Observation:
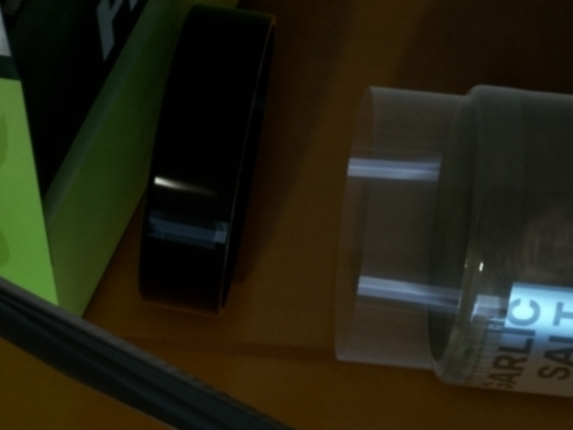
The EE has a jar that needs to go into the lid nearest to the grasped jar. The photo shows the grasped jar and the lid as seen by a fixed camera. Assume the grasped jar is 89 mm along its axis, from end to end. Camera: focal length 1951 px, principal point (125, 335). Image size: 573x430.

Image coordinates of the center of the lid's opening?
(248, 167)
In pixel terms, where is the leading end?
(352, 223)
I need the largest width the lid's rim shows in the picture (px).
290
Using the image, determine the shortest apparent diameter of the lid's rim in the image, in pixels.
13
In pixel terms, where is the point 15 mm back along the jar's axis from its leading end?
(457, 234)
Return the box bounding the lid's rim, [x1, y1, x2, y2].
[221, 24, 274, 309]
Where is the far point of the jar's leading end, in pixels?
(341, 221)
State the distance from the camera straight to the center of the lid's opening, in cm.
29.0 cm
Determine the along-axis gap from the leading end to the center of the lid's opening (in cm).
1.66
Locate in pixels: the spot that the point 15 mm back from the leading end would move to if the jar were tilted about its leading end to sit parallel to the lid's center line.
(456, 242)
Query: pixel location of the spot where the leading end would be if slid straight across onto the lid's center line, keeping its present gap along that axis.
(359, 187)
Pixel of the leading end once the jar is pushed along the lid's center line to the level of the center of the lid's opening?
(239, 203)
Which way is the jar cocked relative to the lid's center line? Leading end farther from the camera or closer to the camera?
closer
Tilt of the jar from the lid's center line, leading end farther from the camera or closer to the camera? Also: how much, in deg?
4.6 deg closer
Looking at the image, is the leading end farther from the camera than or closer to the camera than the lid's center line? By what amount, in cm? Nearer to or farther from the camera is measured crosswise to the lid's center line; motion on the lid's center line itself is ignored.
Can't tell exactly from this view: probably between 1.90 cm closer and 0.50 cm closer. A closer look or another angle would help.
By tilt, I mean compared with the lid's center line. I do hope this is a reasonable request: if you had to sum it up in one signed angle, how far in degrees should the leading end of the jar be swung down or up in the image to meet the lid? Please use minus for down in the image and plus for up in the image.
+4.3°
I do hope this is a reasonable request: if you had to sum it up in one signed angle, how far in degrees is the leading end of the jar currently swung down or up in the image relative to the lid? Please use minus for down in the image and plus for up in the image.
-4.3°
